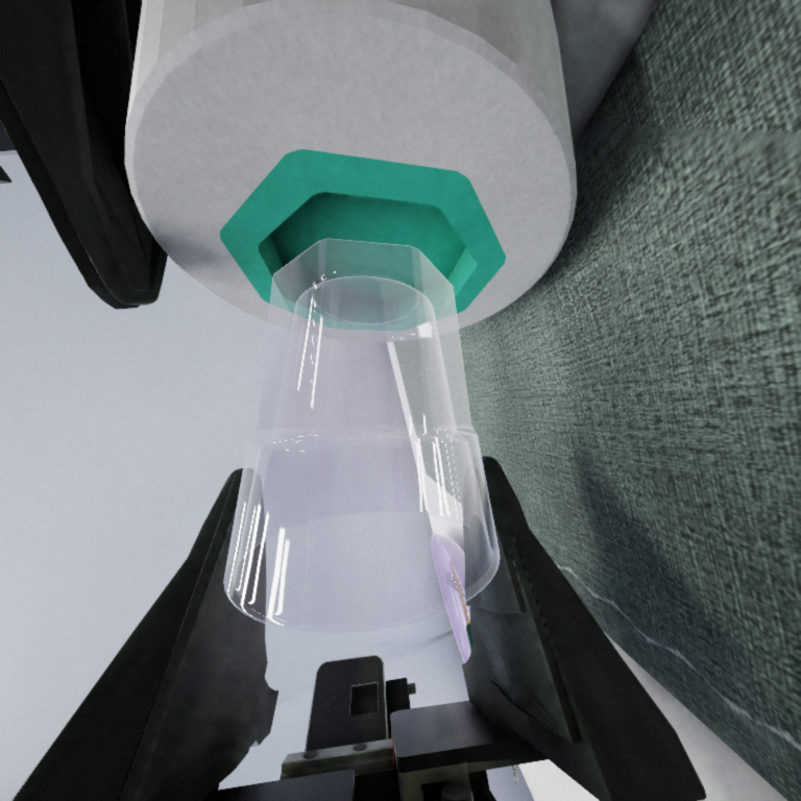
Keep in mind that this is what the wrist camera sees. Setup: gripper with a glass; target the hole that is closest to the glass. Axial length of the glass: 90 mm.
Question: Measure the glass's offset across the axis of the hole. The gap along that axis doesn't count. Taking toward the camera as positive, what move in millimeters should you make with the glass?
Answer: 8.0 mm

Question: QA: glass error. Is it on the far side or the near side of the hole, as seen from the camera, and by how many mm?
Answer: Far side, 8.0 mm

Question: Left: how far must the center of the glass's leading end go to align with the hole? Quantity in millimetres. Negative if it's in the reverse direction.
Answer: -2.1

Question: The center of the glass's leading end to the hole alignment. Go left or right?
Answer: Right
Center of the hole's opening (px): (372, 282)
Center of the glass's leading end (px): (366, 299)
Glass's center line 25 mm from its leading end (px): (367, 361)
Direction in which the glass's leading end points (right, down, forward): [-0.03, -0.99, 0.14]
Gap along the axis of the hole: 2.3 mm
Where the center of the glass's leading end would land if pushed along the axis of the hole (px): (366, 294)
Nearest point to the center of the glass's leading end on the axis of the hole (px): (372, 288)
